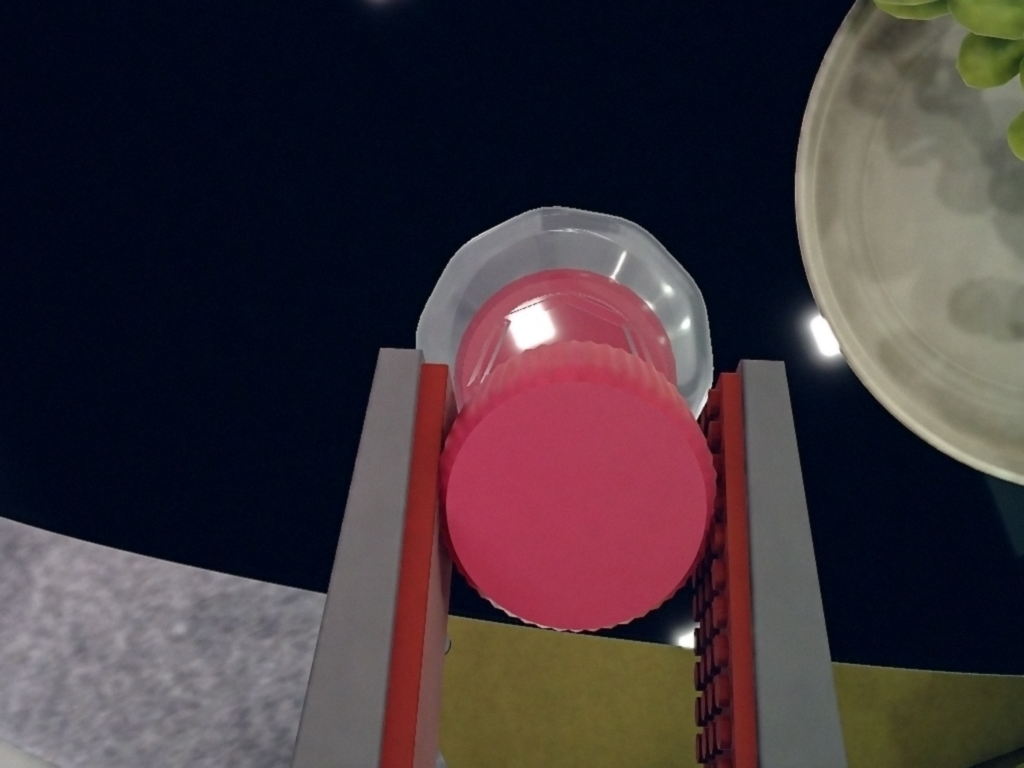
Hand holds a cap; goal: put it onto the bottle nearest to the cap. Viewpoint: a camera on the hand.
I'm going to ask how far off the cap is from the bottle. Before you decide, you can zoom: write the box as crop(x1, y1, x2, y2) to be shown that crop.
crop(300, 160, 860, 720)
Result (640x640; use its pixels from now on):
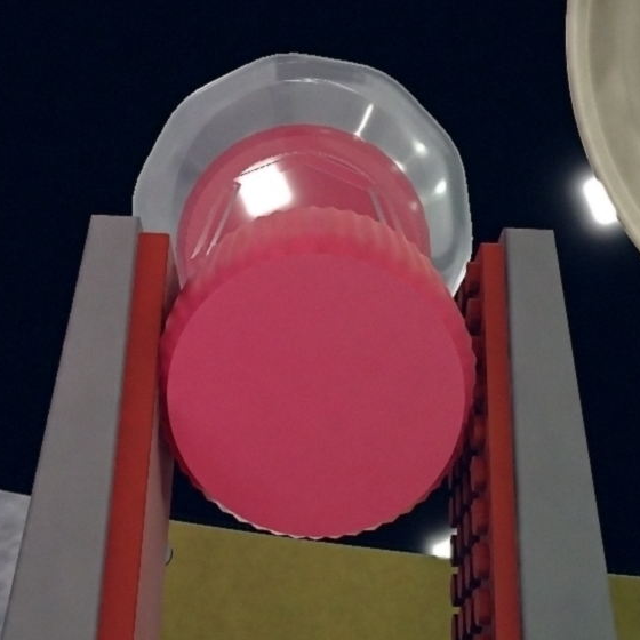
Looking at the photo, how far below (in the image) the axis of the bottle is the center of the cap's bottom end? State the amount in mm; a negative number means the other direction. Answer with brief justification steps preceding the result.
Leading end at (314, 349), bottle at (302, 262)
Gap along the axis ≈ 9.3 mm
Pushed straight on, it lands at (312, 336)
Its miss has a component of 73.9 px down in the image
Scale that way ≈ 8.88 px/mm
Offset = 73.9 / 8.88 = 8.3 mm
Final answer: 8.3
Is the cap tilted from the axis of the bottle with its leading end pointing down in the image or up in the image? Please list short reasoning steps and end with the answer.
Leading end at (314, 349)
10 mm back along its center line: (314, 378)
If it were straight, that would be at (315, 365)
The difference has a component of 13.3 px down in the image
At about 10.32 px/mm, that's 13.3 / 10.32 = 1.3 mm
Its rear end leans asin(1.3 / 10) = 7° that way, so its leading end points up in the image
Final answer: up
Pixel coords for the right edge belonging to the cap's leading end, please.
(461, 350)
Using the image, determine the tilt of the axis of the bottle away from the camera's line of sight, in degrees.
5
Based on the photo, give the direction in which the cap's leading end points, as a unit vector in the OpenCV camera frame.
[0.06, -0.20, 0.98]
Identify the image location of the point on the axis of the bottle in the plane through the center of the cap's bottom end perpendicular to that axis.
(303, 269)
